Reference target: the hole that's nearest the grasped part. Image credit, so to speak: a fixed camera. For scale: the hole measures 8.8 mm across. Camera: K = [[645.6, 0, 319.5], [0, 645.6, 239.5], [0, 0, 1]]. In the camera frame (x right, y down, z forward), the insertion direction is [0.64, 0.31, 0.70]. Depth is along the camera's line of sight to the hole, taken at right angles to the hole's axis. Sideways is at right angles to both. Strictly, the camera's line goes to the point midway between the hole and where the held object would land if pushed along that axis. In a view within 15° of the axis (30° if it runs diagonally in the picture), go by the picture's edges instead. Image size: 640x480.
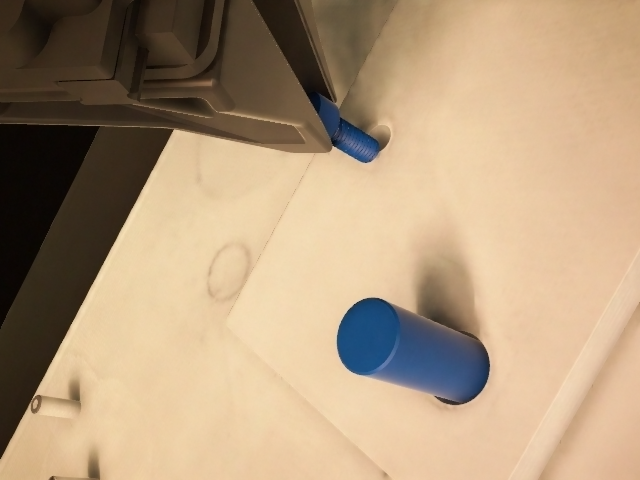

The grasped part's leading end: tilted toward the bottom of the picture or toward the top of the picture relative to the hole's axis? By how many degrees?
Up, 3°
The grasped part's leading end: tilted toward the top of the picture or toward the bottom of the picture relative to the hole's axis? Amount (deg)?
Up, 3°
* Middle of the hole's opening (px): [377, 138]
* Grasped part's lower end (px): [368, 151]
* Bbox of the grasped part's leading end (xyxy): [358, 138, 379, 163]
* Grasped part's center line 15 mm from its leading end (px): [335, 130]
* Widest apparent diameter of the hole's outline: 30 px
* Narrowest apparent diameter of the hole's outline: 21 px
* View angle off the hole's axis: 46°
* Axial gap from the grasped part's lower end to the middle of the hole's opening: 1.6 mm
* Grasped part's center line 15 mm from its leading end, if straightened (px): [337, 129]
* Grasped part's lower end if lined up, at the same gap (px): [374, 136]
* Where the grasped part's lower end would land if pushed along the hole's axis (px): [372, 153]
